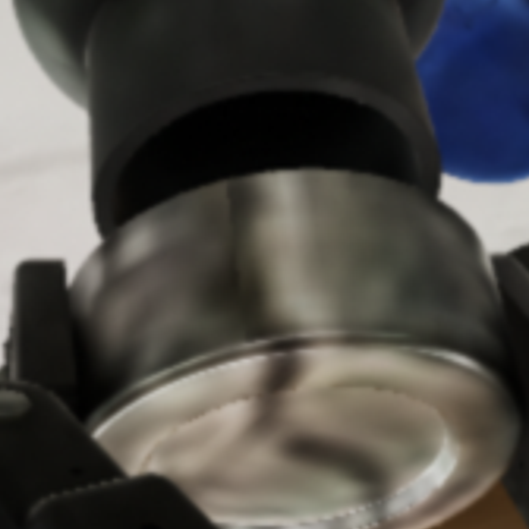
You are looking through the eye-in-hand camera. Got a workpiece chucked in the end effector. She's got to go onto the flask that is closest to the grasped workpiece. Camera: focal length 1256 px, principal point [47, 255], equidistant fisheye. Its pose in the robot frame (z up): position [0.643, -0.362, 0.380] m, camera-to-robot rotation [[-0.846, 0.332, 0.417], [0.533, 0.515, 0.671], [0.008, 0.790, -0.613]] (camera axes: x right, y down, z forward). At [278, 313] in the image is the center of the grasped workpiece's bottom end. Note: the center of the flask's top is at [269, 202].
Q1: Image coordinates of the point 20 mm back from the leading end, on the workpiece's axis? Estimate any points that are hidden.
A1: [297, 448]
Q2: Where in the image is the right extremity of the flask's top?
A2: [444, 175]
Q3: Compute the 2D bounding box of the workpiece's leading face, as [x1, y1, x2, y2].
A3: [60, 165, 490, 425]
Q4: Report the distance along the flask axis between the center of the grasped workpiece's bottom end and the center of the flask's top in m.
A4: 0.0167 m
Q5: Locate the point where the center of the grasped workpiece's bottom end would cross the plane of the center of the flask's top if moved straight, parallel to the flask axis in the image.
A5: [263, 213]
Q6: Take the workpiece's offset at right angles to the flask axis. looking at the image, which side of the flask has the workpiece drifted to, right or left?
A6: left
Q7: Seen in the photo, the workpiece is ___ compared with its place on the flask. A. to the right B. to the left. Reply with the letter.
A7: B
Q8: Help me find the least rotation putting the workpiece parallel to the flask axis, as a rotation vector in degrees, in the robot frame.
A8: [-1, 1, 0]
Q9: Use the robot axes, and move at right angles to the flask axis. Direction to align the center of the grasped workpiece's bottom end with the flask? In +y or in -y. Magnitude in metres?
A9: -y, 0.0018 m
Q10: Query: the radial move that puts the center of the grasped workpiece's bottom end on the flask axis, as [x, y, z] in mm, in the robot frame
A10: [-1.6, -1.8, 0.0]
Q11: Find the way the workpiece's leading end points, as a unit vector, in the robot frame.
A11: [0.01, 0.01, -1.00]
